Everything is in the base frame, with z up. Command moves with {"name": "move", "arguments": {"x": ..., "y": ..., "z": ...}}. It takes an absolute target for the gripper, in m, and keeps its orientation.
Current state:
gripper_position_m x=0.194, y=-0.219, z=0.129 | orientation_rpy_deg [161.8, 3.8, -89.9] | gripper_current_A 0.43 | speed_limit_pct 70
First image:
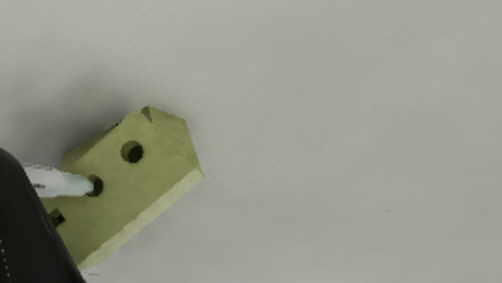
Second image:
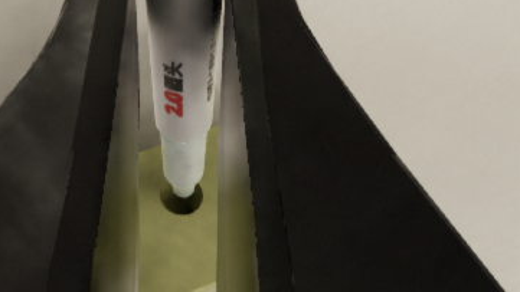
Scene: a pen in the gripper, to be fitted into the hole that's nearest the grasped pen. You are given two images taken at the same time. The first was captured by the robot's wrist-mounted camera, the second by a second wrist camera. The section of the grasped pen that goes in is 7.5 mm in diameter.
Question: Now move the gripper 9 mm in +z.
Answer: {"name": "move", "arguments": {"x": 0.194, "y": -0.219, "z": 0.138}}
